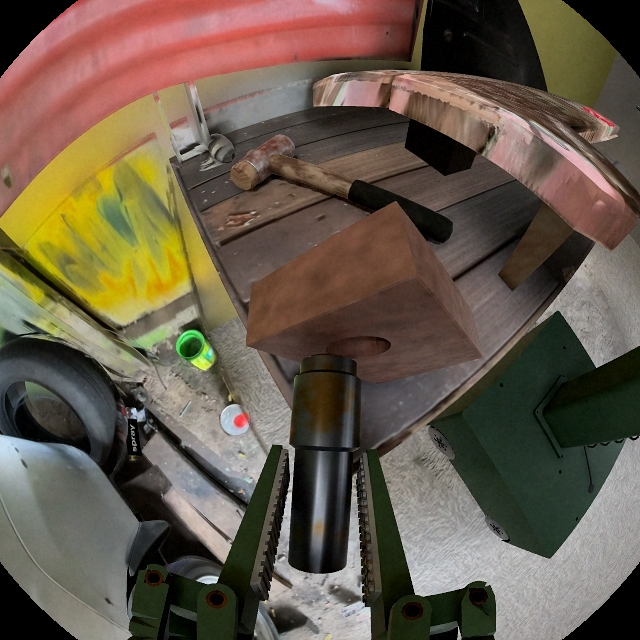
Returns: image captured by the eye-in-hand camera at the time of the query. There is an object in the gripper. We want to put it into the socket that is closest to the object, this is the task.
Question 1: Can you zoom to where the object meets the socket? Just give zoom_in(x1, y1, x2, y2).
zoom_in(110, 270, 460, 620)
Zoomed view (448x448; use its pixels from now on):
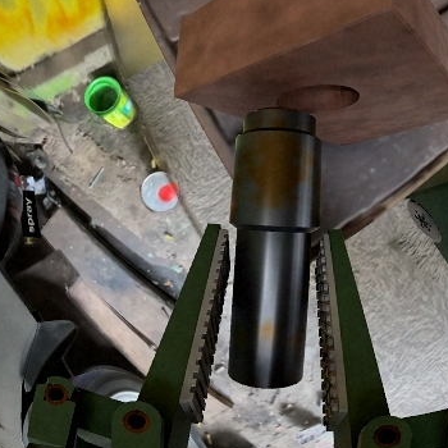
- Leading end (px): (280, 115)
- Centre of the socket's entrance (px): (318, 100)
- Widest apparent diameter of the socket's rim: 84 px
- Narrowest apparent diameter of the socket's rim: 28 px
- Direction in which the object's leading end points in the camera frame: [0.06, -0.90, 0.44]
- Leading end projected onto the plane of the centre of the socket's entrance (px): (279, 94)

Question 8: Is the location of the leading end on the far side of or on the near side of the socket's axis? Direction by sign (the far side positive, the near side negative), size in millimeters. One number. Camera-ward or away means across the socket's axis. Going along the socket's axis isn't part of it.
-10.8

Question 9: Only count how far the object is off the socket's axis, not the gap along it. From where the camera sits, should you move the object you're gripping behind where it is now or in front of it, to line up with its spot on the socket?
Behind
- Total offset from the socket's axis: 19.6 mm
